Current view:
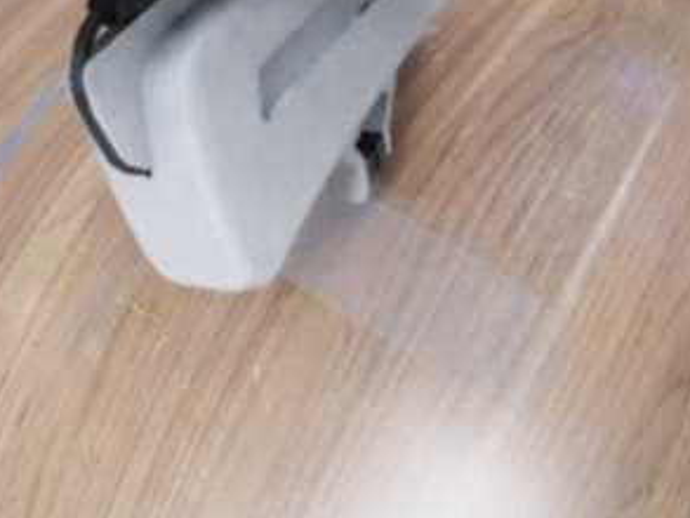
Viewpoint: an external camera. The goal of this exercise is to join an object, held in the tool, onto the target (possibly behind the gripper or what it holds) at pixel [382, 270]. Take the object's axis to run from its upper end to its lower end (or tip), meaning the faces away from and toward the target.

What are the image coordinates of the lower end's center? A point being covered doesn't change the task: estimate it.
(414, 275)
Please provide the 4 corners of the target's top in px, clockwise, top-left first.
(299, 155), (547, 298), (486, 406), (223, 248)
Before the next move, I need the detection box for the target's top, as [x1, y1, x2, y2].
[223, 155, 547, 406]
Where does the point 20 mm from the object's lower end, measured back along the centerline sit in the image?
(420, 257)
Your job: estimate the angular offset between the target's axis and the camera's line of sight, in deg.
24
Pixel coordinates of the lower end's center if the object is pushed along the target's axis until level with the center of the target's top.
(411, 293)
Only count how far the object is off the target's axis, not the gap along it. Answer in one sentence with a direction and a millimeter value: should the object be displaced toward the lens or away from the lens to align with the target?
It should be displaced 11.0 mm away from the lens.
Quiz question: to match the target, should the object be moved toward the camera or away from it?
Away from it
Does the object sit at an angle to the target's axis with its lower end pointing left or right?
Left
